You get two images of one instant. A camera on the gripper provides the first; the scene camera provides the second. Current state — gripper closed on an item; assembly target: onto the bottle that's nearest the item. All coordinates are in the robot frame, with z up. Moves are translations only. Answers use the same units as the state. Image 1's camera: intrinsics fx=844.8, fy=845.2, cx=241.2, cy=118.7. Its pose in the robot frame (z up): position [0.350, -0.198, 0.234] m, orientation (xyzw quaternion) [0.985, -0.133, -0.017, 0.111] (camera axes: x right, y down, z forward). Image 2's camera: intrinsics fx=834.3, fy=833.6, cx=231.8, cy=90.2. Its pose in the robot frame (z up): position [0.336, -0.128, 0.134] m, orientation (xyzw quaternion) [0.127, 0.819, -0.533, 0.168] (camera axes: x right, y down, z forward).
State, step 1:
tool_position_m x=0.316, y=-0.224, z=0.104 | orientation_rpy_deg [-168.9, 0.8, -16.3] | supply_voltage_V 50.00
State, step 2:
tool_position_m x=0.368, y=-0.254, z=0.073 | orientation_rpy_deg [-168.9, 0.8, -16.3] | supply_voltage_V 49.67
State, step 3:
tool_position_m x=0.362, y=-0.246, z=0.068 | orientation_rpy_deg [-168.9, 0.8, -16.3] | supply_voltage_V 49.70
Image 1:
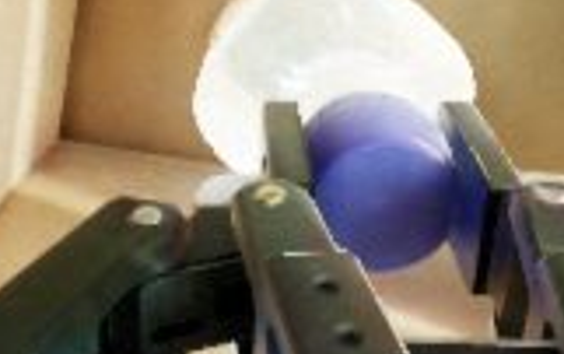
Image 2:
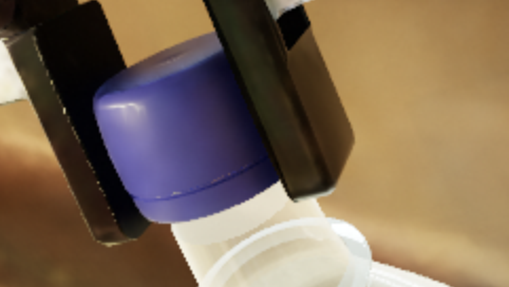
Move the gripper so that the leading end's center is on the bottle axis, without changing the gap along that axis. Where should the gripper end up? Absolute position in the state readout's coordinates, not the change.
x=0.362, y=-0.244, z=0.068
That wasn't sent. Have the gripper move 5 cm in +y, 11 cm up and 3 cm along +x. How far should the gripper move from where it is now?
x=0.030, y=0.050, z=0.110
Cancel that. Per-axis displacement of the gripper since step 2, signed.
x=-0.006, y=0.008, z=-0.005
